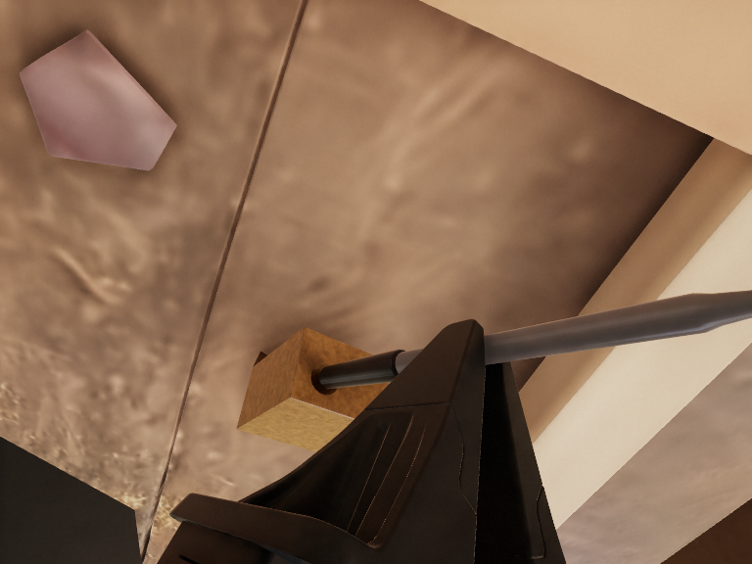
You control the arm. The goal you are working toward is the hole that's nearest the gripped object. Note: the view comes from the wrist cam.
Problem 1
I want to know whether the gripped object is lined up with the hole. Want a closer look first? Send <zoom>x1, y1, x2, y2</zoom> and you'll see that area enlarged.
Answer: <zoom>270, 310, 370, 410</zoom>
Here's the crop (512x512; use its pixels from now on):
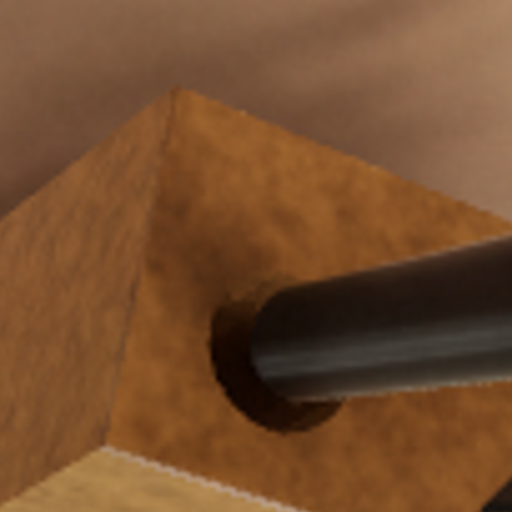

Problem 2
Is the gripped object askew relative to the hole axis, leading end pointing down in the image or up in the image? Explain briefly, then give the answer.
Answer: Leading end at (287, 346)
20 mm back along its center line: (452, 317)
If it were straight, that would be at (436, 260)
The difference has a component of 58.0 px down in the image
At about 15.01 px/mm, that's 58.0 / 15.01 = 3.9 mm
Its tail end leans asin(3.9 / 20) = 11° that way, so its leading end points up in the image
Final answer: Up
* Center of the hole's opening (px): (282, 352)
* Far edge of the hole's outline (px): (341, 317)
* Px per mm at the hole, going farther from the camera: 11.4
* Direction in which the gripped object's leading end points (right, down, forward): [-0.63, 0.24, 0.74]
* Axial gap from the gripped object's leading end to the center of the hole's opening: 1.6 mm
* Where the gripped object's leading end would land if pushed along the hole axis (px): (276, 352)
